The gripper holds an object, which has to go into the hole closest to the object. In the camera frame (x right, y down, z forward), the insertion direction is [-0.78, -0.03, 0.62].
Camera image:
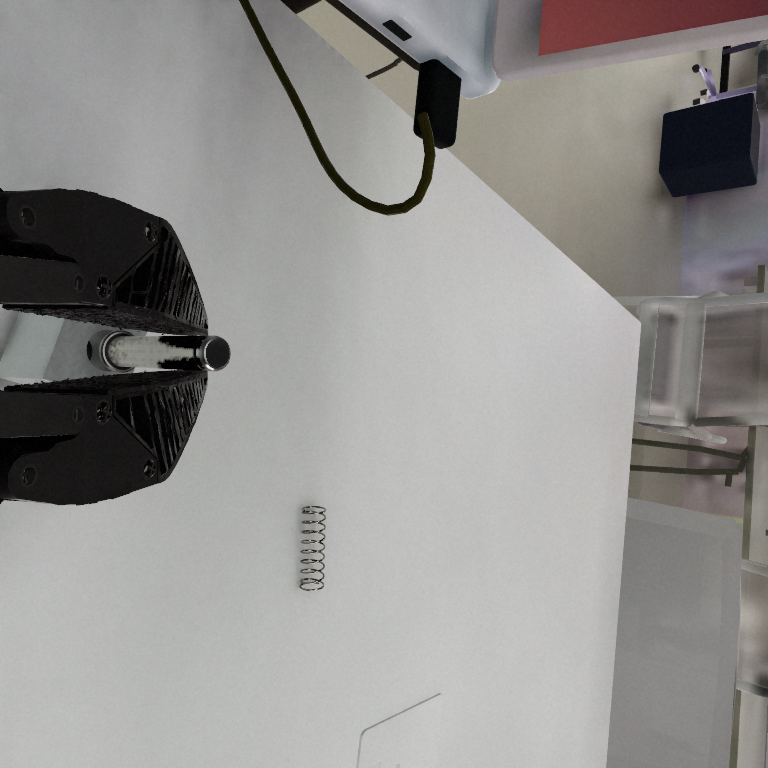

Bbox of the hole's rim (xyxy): [86, 329, 128, 371]
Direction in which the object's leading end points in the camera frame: [-0.79, -0.05, 0.62]
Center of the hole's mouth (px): [107, 350]
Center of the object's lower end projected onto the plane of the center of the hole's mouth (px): [98, 351]
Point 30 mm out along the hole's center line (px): [149, 350]
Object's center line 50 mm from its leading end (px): [202, 353]
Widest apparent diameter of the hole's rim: 42 px
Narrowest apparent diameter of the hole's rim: 41 px

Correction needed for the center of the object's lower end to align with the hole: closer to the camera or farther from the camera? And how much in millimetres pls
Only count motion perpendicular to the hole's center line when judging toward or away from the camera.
Farther, 3.7 mm

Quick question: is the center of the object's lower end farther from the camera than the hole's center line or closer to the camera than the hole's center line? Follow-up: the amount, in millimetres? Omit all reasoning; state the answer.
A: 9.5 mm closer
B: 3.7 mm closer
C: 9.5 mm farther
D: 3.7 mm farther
B

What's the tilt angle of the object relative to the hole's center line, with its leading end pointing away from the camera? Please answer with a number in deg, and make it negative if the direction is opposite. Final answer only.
-1
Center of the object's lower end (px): [119, 351]
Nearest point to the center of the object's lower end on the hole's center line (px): [129, 350]
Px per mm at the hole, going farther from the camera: 2.6
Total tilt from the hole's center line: 1 degree
